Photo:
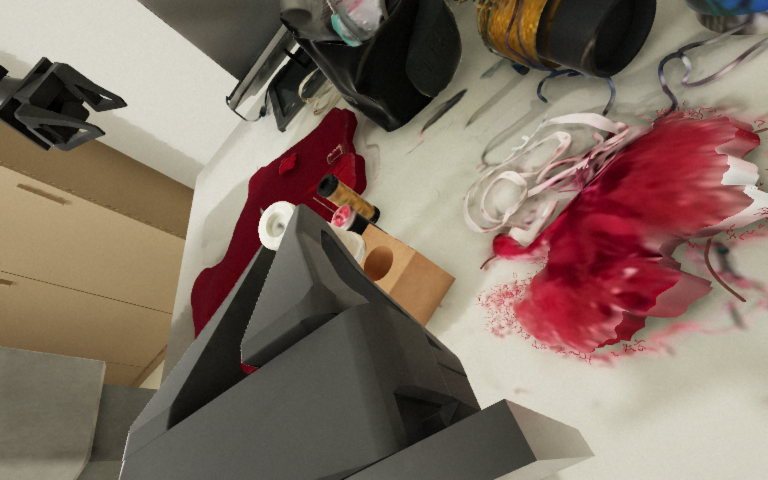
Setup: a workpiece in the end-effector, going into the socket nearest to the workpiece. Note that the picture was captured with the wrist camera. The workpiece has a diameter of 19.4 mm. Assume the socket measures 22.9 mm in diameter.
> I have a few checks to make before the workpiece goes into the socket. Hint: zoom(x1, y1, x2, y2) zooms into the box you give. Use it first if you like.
zoom(220, 170, 430, 380)
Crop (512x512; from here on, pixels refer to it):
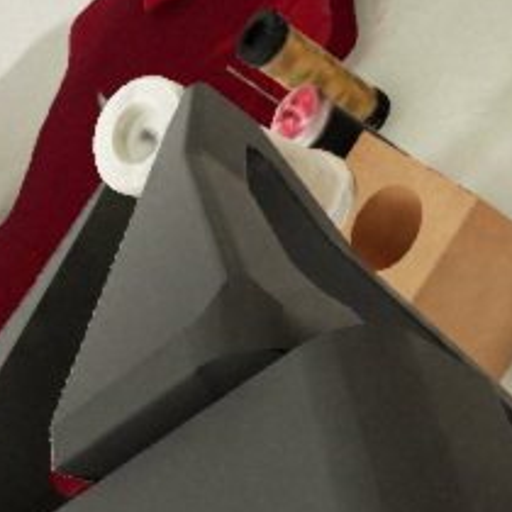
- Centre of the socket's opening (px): (385, 226)
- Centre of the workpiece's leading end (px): (320, 196)
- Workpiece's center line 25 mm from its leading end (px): (255, 173)
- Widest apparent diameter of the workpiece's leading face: 87 px
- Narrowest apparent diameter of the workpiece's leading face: 73 px
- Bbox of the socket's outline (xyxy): [350, 183, 422, 271]
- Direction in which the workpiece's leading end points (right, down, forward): [0.42, 0.21, 0.88]
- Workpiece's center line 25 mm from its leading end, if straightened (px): (234, 147)
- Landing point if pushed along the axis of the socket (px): (387, 234)
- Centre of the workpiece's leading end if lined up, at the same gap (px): (318, 188)

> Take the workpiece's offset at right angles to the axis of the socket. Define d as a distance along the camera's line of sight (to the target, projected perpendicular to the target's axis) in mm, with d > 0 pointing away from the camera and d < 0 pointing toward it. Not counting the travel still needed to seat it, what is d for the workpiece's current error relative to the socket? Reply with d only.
-2

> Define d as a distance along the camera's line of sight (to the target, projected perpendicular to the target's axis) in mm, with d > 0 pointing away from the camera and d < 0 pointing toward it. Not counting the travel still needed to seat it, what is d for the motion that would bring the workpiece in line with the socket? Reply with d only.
2

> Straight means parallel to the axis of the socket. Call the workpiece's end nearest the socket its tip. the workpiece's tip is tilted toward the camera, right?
no

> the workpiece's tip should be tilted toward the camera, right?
yes

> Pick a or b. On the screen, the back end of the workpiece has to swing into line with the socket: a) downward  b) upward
b

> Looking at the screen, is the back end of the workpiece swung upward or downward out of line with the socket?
downward
